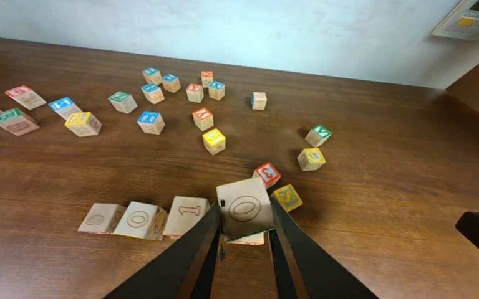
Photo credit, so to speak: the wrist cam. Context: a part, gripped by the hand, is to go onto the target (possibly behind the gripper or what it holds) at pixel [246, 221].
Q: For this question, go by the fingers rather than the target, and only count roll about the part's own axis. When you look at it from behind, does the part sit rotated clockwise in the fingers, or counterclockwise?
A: counterclockwise

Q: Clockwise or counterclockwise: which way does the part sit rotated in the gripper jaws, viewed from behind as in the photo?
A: Counterclockwise

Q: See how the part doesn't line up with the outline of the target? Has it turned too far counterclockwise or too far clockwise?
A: counterclockwise

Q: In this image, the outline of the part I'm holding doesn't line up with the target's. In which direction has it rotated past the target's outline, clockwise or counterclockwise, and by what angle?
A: Counterclockwise, 17°.

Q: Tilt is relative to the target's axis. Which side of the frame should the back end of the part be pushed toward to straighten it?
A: Right

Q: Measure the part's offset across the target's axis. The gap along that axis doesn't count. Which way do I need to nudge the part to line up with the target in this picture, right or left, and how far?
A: Right, 4.3 mm

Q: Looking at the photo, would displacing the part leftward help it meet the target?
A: No

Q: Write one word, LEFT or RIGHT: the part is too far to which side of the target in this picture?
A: LEFT

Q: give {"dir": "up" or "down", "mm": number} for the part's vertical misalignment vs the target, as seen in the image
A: {"dir": "up", "mm": 2.6}

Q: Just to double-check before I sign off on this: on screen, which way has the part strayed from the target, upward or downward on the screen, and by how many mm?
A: Upward, 2.6 mm
